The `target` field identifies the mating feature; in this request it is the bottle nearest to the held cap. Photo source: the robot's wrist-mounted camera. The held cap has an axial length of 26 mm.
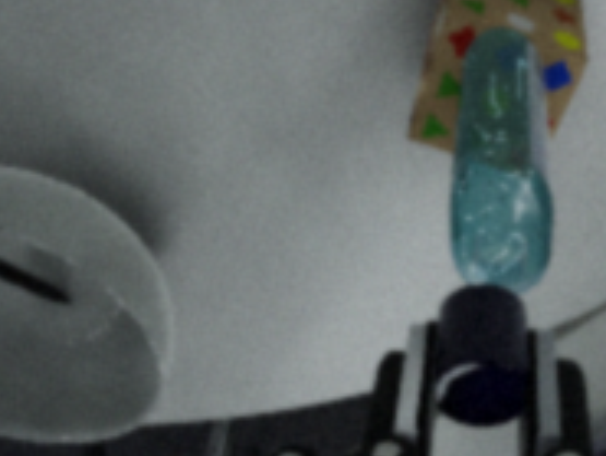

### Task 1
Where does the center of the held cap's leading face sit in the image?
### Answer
(482, 317)

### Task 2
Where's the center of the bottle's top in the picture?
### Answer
(499, 242)

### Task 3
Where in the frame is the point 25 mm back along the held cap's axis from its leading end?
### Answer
(482, 391)

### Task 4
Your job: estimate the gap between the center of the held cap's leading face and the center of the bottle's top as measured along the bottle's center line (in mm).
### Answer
39.3 mm

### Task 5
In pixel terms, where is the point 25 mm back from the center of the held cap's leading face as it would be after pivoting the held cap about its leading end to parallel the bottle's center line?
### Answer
(480, 394)

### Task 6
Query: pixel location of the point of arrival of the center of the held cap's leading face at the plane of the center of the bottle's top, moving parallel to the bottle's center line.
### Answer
(485, 220)

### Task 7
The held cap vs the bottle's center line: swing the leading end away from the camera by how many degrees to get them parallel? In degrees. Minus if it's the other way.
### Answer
-2

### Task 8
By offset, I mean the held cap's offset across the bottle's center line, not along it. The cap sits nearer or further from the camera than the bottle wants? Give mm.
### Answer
Nearer, 7.8 mm.

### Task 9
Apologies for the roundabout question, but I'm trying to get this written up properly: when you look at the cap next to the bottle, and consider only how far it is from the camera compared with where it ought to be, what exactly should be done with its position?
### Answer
Move it farther from the camera

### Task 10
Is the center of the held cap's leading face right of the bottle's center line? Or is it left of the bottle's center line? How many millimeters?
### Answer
Left, 4.2 mm

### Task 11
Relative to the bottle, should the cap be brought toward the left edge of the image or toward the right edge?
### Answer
It should be brought toward the right edge.

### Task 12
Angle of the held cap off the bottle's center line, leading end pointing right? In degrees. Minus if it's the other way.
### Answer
-1

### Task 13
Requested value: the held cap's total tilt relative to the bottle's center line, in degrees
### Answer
2°
